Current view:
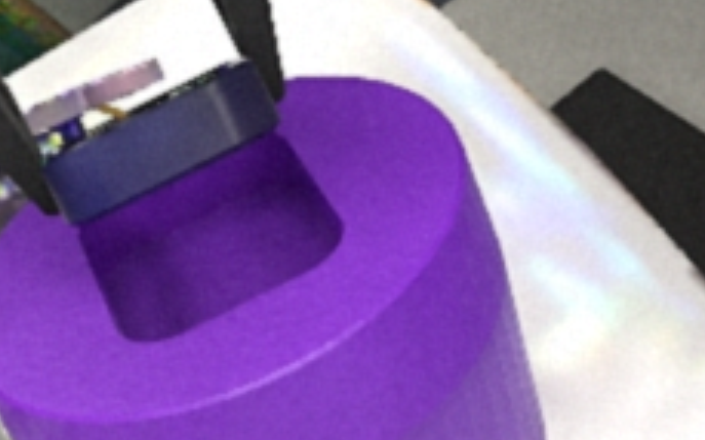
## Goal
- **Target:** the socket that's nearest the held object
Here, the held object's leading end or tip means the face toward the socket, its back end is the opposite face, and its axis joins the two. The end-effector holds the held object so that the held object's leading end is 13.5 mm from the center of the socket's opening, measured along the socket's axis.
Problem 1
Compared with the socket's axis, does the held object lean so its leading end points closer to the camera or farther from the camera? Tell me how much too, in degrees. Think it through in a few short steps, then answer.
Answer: If it were straight, the held object would be seen about 60° from end-on
It's seen about 86° from end-on
Its back end leans 86 - 60 = 26° farther from the camera, so its leading end points closer to the camera
Answer: 26° closer
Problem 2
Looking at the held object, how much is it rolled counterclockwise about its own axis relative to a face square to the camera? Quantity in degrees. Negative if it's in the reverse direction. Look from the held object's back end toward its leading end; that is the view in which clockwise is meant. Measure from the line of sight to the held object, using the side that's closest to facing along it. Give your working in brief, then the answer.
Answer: Across its leading end, its midline runs from (72, 222) to (277, 120)
Square to the camera, that would run from (72, 222) to (277, 120)
So it's rolled about 0°
Answer: 0
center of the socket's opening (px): (205, 230)
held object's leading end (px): (175, 171)
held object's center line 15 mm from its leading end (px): (137, 94)
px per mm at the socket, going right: 5.6
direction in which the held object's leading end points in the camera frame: [0.44, 0.89, 0.04]
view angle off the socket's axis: 58°
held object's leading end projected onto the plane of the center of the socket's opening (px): (203, 231)
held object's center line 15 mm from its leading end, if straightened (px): (142, 102)
